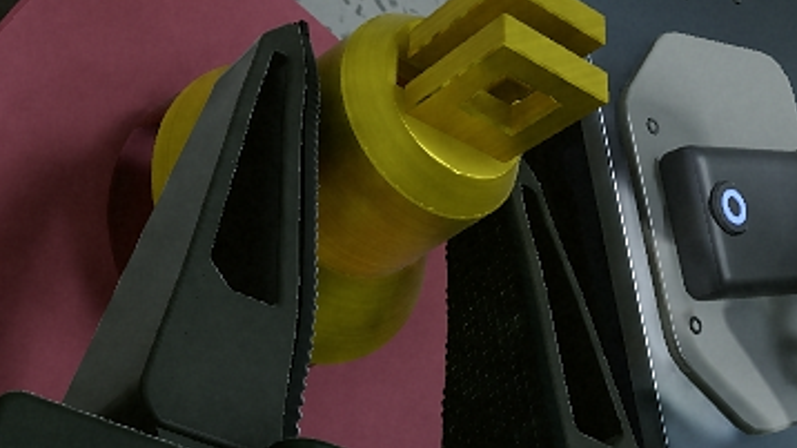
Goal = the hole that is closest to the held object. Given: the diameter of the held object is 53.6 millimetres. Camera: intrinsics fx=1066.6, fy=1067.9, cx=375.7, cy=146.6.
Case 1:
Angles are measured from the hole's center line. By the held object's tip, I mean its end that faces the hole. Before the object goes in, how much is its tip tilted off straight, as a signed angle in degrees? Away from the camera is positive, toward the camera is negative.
-5.9°
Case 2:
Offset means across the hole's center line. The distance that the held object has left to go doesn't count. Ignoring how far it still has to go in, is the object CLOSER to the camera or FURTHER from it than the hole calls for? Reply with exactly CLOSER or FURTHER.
CLOSER
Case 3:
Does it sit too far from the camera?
No.
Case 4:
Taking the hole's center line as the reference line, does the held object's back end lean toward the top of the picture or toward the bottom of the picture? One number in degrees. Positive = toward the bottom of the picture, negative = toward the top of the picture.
-6.2
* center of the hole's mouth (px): x=253, y=225
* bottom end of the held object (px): x=299, y=205
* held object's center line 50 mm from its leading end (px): x=502, y=66
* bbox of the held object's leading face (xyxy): [150, 61, 425, 364]
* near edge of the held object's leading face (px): x=172, y=262
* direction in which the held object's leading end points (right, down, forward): [-0.59, 0.41, 0.70]
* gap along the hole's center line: 17 mm
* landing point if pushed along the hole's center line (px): x=249, y=228
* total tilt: 8.6 deg
